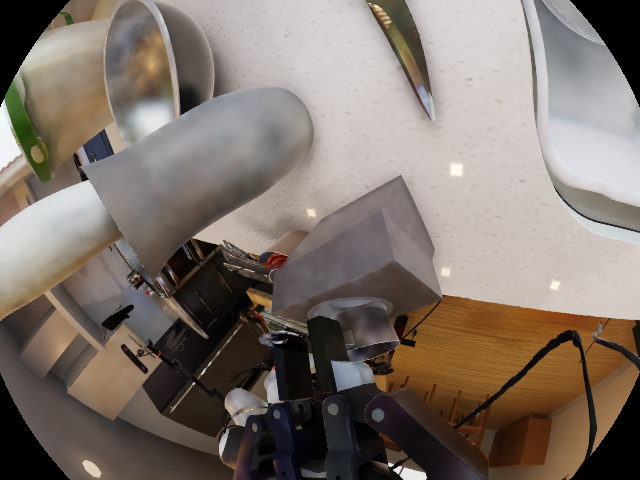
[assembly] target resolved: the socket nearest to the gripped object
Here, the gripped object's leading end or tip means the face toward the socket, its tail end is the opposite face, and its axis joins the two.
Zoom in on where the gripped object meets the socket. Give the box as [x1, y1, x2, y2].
[280, 260, 410, 390]
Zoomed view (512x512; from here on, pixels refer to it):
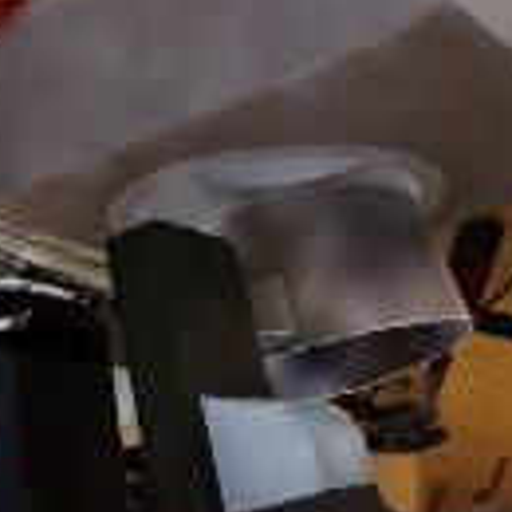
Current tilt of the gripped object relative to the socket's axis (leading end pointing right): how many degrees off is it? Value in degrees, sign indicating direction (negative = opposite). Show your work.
Leading end at (291, 240)
20 mm back along its center line: (315, 336)
If it were straight, that would be at (299, 340)
The difference has a component of 16.6 px right
At about 5.43 px/mm, that's 16.6 / 5.43 = 3.1 mm
Its tail end leans asin(3.1 / 20) = 9° that way, so its leading end points left
Answer: -9
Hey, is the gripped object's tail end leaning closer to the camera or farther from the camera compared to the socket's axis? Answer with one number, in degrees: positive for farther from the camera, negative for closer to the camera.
-1
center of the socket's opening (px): (276, 213)
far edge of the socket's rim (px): (280, 254)
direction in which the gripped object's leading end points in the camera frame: [-0.17, -0.75, 0.64]
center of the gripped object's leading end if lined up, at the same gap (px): (278, 237)
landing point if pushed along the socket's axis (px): (289, 216)
